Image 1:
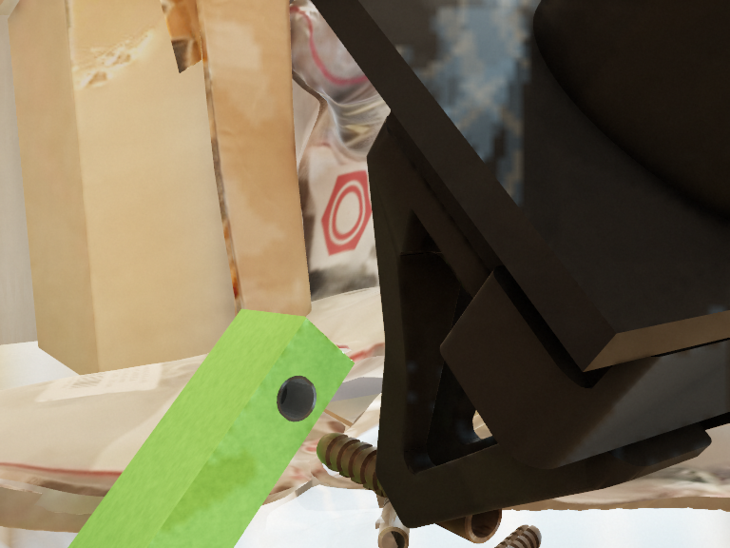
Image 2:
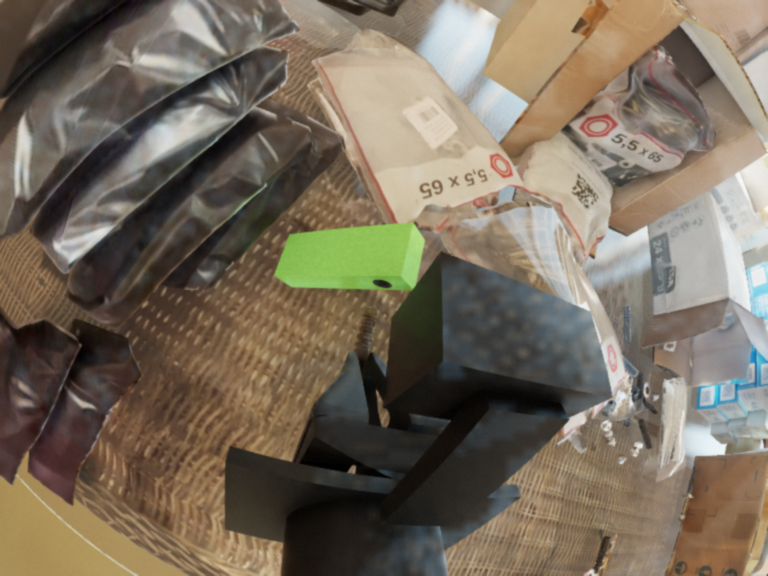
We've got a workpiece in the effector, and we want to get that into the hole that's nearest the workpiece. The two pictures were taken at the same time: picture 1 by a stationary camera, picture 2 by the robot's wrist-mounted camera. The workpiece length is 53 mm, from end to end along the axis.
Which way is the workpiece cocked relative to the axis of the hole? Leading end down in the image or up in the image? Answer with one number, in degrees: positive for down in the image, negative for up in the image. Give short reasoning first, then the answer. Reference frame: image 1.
Leading end at x=328, y=447
50 mm back along its center line: x=474, y=514
If it were straight, that would be at x=469, y=493
The difference has a component of 19.1 px down in the image
At about 5.27 px/mm, that's 19.1 / 5.27 = 3.6 mm
Its tail end leans asin(3.6 / 50) = 4° that way, so its leading end points up in the image
Answer: -4
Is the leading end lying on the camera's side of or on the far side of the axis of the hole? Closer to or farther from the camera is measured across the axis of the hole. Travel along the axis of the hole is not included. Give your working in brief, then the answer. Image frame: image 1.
Image 1: leading end at x=328, y=447, hole at x=296, y=398
Image 2: leading end at x=371, y=309, hole at x=382, y=283
Let g be the gap along the axis, d the offset away from image 1's camera, and s the offset downward in image 1
s ≈ 9.1 mm
In image 1 it looks 10.1 mm out along the axis: 0.53 g + 0.85 d - 0.03 s = 10.1
In image 2 it looks 16.1 mm out along the axis: 0.93 g + 0.22 d + 0.29 s = 16.1
Solving: g = 13.6 mm, d = 3.7 mm
Answer: Far side
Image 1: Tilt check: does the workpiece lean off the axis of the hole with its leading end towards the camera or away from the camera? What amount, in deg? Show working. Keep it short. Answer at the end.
Leading end at x=328, y=447
50 mm back along its center line: x=474, y=514
If it were straight, that would be at x=469, y=493
The difference has a component of 11.2 px away from the camera
At about 3.77 px/mm, that's 11.2 / 3.77 = 3.0 mm
Its tail end leans asin(3.0 / 50) = 3° that way, so its leading end points towards the camera
Answer: Towards, 3 deg
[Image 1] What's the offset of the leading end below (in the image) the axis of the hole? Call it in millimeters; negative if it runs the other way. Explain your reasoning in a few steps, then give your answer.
Leading end at x=328, y=447, hole at x=296, y=398
Gap along the axis ≈ 13.6 mm
Pushed straight in, it lands at x=298, y=437
Its miss has a component of 37.1 px down in the image
Scale that way ≈ 4.08 px/mm
Offset = 37.1 / 4.08 = 9.1 mm
Answer: +9.1
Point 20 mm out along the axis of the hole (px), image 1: x=341, y=410
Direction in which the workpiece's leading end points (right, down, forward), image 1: [-0.60, -0.11, 0.79]
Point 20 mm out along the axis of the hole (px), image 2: x=374, y=315
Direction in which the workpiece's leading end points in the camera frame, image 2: [0.23, -0.94, 0.26]
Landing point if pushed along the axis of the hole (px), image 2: x=376, y=288
